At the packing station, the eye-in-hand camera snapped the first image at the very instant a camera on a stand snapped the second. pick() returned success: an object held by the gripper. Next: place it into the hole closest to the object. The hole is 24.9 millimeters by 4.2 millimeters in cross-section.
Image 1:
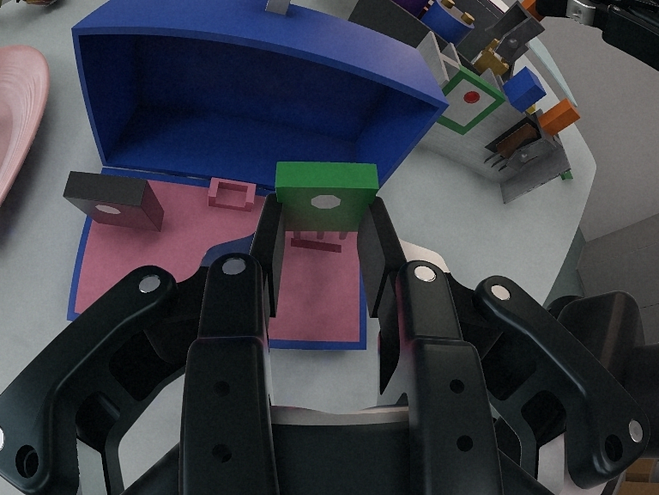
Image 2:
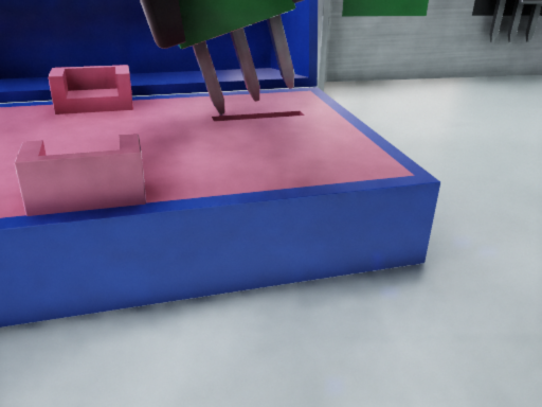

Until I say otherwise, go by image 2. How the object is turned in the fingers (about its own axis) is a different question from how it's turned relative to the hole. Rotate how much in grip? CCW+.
-2°

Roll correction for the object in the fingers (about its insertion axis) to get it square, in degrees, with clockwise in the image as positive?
2°

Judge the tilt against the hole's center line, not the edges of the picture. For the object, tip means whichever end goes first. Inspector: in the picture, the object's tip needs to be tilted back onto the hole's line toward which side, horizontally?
Left

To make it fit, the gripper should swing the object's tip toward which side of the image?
Left

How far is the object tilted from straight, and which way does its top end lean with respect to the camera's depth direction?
4 degrees, top end toward the camera

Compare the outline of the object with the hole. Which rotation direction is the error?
Counterclockwise

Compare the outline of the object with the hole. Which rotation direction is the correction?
Clockwise

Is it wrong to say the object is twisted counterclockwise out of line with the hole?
No

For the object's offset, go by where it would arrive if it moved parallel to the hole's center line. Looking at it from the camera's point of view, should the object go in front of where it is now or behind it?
front
